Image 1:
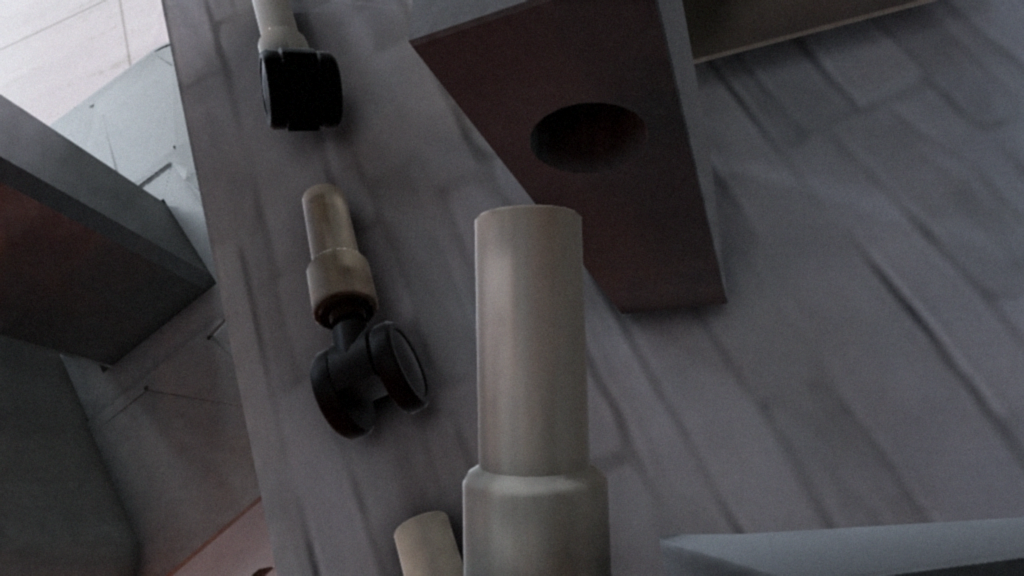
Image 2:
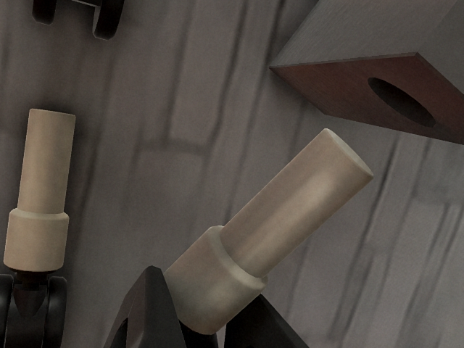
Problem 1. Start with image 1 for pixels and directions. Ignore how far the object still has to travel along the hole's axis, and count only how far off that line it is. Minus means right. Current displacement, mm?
9.6 mm
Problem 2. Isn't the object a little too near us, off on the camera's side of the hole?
Yes
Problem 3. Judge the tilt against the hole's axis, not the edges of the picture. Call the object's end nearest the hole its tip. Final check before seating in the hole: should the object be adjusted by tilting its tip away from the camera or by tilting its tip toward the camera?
It should be adjusted by tilting its tip 15° away from the camera.
